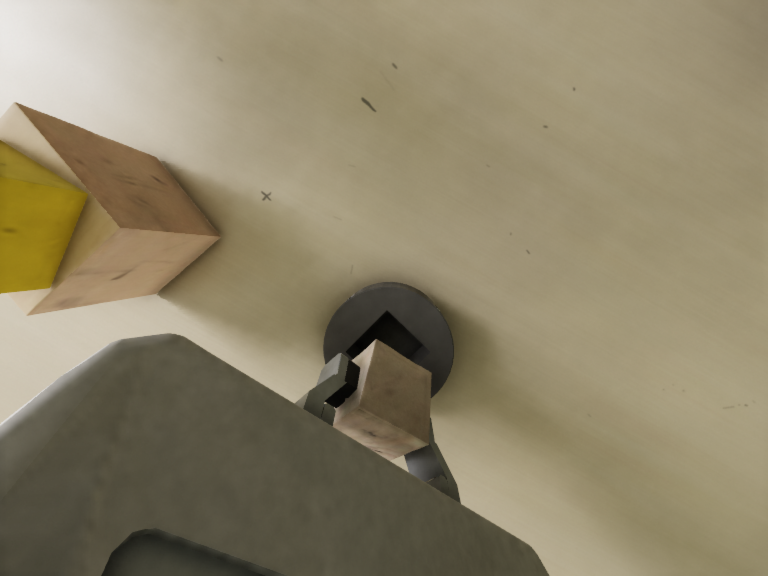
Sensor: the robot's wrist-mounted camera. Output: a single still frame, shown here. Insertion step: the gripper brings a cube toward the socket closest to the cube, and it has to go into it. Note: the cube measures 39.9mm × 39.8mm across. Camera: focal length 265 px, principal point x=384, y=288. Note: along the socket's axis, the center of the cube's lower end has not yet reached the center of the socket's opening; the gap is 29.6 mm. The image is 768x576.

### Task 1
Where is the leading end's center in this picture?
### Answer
x=384, y=371
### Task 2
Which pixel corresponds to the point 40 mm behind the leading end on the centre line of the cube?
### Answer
x=370, y=439
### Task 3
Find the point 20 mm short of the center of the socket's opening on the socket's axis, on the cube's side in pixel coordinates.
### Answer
x=386, y=363
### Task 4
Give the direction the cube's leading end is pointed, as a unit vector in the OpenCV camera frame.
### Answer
[0.17, -0.58, 0.80]
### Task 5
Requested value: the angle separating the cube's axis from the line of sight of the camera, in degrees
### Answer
53.9°
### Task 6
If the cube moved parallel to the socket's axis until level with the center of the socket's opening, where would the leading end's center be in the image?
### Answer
x=387, y=352
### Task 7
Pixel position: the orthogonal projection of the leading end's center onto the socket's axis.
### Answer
x=385, y=370
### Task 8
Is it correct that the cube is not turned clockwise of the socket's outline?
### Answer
Yes
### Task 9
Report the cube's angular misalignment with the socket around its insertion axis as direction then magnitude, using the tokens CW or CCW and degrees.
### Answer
CCW 5.3
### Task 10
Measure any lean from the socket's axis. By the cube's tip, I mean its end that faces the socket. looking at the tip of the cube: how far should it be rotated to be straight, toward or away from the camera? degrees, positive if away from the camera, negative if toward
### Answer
+28.7°
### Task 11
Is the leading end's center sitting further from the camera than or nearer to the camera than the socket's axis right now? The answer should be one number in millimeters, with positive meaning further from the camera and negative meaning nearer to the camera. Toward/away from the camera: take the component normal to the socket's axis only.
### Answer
+1
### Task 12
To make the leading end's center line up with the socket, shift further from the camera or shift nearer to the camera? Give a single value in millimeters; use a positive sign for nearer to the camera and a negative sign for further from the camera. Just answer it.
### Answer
+1
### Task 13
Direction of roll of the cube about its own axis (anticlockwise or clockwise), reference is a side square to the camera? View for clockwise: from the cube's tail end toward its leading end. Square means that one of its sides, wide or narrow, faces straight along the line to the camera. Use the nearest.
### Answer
Clockwise
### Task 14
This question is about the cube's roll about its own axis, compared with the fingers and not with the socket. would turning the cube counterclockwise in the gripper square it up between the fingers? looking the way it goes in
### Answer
no
